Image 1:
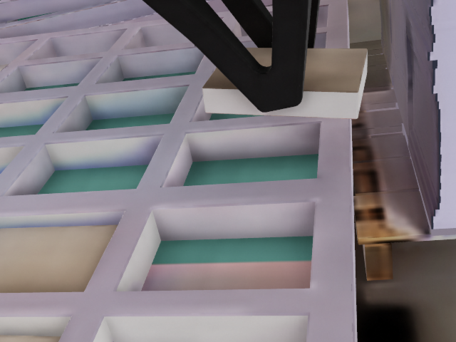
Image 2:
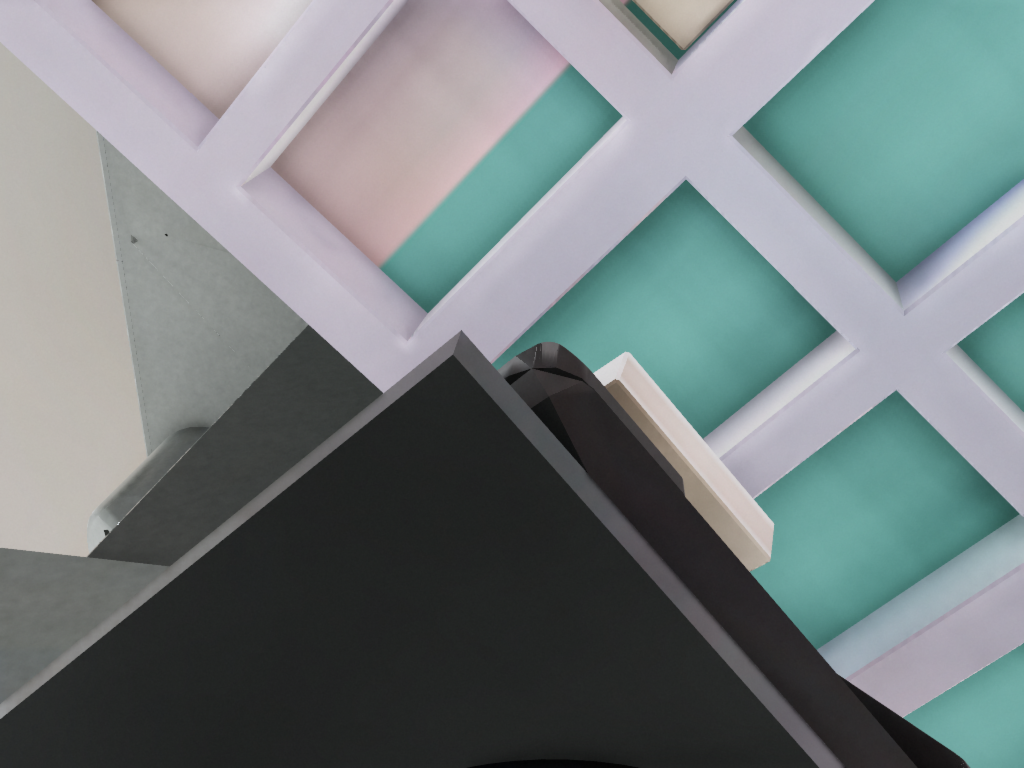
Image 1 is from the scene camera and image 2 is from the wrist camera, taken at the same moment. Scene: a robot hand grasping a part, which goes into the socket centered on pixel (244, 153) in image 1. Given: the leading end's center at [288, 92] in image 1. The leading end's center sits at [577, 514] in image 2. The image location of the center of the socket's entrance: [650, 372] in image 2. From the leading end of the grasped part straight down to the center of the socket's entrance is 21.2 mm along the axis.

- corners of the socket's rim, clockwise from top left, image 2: [459, 392], [685, 178], [858, 350], [619, 539]
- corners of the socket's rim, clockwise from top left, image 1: [185, 132], [321, 122], [317, 178], [160, 187]
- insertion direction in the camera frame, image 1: [0.17, 0.84, 0.51]

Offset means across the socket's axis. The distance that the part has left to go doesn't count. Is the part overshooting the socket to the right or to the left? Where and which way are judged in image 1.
right
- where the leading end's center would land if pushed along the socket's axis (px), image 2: [594, 454]
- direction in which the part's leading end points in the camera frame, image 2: [0.25, -0.46, 0.86]
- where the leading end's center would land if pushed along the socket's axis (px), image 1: [295, 143]

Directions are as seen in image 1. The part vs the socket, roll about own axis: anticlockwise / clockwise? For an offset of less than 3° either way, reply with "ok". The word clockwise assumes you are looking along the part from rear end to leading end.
clockwise
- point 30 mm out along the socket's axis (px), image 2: [631, 452]

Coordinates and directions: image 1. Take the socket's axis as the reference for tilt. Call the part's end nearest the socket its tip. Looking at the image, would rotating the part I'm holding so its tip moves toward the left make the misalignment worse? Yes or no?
Yes

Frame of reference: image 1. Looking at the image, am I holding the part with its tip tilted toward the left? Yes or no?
Yes

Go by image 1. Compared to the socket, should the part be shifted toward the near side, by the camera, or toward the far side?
Toward the near side, 1.5 mm.

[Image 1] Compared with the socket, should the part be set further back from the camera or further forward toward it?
Further forward
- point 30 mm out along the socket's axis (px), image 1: [231, 80]
